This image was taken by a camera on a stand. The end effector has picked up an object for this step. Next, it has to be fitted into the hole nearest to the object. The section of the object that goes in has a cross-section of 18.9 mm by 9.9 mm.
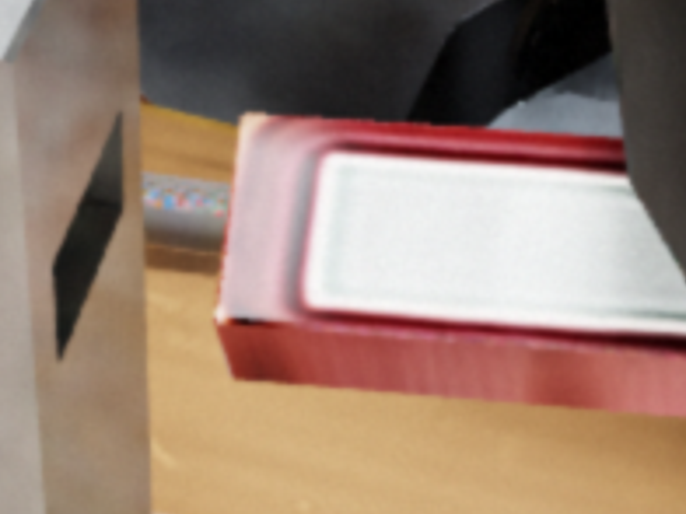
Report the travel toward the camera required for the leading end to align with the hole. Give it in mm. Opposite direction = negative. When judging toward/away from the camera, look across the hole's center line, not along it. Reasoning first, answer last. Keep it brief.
Leading end at (226, 244), hole at (90, 234)
Gap along the axis ≈ 10.8 mm
Pushed straight in, it lands at (92, 224)
Its miss has a component of 0.5 px away from the camera
Scale that way ≈ 2.91 px/mm
Offset = 0.5 / 2.91 = 0.2 mm
So: 0.2

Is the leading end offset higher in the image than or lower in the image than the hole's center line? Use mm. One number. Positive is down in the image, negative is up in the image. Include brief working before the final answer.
Leading end at (226, 244), hole at (90, 234)
Gap along the axis ≈ 10.8 mm
Pushed straight in, it lands at (92, 224)
Its miss has a component of 9.4 px up in the image
Scale that way ≈ 12.73 px/mm
Offset = 9.4 / 12.73 = 0.7 mm
So: -0.7

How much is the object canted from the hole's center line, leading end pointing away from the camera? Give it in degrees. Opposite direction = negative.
4

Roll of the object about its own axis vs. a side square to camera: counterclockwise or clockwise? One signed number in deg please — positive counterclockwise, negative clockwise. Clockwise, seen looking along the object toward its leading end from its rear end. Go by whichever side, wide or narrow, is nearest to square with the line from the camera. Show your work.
Across its leading end, its midline runs from (204, 351) to (247, 144)
Square to the camera, that would run from (218, 365) to (235, 125)
So it's rolled about 30° clockwise
So: -30

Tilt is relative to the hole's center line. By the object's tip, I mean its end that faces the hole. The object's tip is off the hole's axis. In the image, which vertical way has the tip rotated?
Down

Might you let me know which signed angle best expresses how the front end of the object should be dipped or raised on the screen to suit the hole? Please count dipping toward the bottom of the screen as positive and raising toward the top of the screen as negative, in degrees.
-5°

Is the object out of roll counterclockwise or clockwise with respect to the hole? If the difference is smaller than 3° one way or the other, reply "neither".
counterclockwise

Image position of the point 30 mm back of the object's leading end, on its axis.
(609, 269)

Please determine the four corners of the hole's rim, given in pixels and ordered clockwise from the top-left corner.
(121, 107), (124, 206), (58, 367), (51, 265)

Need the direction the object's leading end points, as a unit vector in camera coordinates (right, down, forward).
[-0.99, -0.06, 0.14]

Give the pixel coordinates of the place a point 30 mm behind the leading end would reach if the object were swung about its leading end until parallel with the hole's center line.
(606, 301)
